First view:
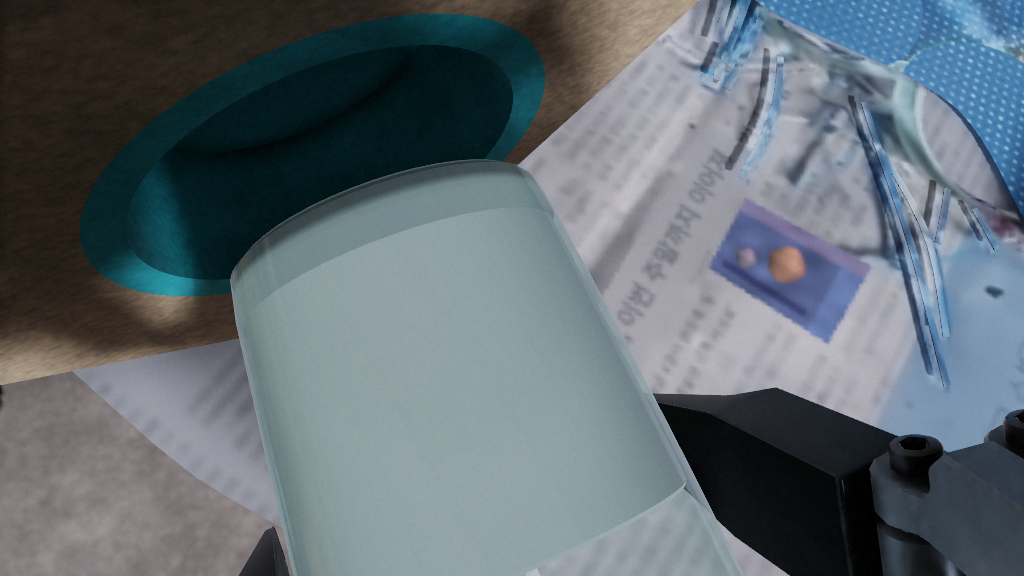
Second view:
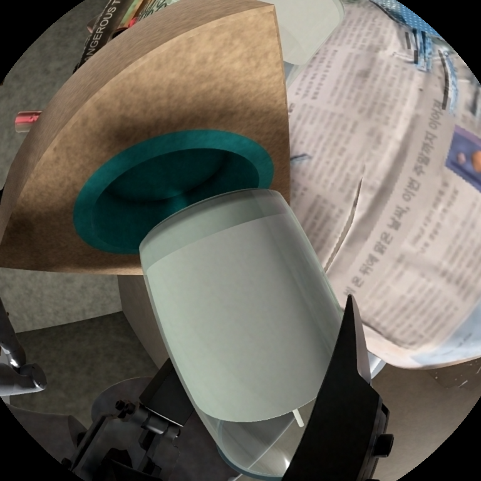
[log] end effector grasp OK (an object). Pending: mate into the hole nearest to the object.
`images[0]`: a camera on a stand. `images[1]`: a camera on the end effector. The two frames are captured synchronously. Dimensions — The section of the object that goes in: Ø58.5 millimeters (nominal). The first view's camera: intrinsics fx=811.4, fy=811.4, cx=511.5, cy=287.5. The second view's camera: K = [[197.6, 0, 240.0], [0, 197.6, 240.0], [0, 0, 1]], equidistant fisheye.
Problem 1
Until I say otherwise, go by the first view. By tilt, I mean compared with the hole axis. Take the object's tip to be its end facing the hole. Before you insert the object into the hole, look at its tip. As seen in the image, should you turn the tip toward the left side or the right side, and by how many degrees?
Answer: The left side, 5 degrees
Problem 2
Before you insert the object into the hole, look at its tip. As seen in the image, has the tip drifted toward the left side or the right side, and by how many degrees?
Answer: The right side, 5 degrees
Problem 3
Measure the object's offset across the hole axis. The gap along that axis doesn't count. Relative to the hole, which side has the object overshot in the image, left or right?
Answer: Right
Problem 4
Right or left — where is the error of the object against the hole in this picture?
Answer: Right
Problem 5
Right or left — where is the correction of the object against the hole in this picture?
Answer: Left
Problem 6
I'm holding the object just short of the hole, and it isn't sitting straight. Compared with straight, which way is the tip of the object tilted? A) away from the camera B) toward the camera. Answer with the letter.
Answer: B
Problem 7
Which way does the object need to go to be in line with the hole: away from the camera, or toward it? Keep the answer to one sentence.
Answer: It needs to go toward the camera.
